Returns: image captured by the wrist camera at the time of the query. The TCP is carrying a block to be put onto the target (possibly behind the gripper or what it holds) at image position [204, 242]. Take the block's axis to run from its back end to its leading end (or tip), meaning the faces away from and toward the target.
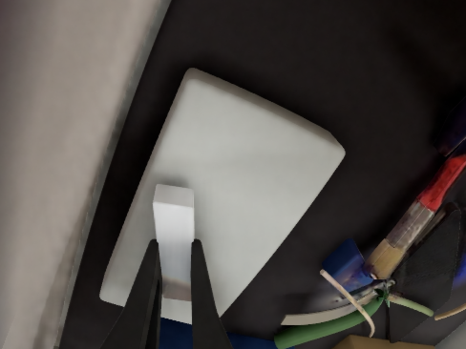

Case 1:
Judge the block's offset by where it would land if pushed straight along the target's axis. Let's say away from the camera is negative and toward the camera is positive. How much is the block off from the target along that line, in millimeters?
+7.2 mm
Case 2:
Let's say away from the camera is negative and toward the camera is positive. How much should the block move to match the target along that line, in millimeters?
-7.2 mm
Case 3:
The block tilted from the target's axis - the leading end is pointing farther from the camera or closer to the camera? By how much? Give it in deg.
1° farther
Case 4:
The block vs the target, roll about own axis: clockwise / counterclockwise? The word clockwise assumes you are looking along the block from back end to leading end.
Counterclockwise
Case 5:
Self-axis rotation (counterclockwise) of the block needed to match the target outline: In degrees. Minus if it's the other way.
-24
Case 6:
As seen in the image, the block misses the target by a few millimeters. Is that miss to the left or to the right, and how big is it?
To the left, 11.5 mm
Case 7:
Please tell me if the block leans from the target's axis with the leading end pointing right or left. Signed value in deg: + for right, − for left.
1
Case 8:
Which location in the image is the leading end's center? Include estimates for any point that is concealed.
[177, 237]
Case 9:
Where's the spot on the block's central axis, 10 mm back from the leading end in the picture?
[176, 254]
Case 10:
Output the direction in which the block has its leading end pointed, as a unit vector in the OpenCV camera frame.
[0.06, -0.56, 0.83]
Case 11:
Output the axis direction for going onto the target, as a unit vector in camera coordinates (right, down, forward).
[0.04, -0.58, 0.81]
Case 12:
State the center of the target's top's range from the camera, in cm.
14.9 cm
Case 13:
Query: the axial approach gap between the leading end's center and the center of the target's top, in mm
5.1
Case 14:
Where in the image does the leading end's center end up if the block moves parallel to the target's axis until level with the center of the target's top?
[178, 230]
